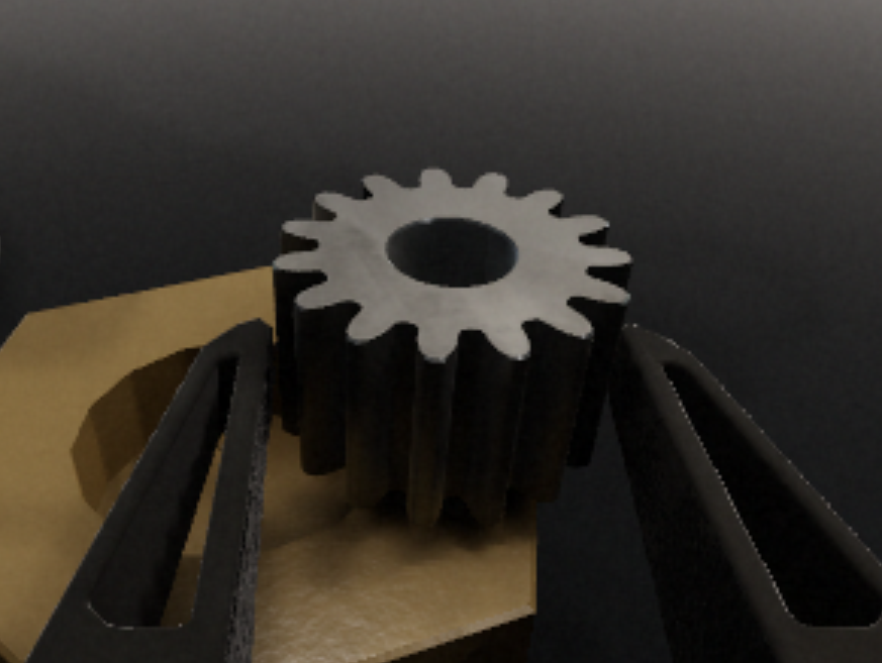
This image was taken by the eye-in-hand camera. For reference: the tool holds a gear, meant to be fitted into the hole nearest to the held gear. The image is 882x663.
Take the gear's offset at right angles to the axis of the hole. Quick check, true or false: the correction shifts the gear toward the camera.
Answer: False

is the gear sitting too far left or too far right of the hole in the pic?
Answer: too far right
